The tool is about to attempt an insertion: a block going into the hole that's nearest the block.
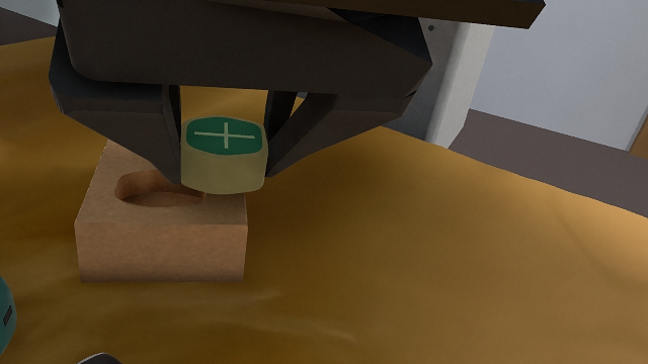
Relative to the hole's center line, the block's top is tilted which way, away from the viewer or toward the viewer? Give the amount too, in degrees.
toward, 12°
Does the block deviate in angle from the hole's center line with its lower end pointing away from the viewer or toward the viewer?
away
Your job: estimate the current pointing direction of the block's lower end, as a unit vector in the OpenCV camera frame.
[-0.20, 0.73, 0.65]
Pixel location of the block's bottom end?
x=221, y=170
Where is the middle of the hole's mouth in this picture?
x=161, y=187
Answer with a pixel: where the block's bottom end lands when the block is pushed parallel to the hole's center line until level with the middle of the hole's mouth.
x=220, y=188
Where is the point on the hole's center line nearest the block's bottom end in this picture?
x=161, y=169
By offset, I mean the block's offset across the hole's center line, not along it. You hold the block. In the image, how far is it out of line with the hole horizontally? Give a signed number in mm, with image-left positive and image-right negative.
-20.5 mm
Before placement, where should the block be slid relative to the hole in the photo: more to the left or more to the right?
It should be slid more to the left.
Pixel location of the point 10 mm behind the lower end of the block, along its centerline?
x=223, y=149
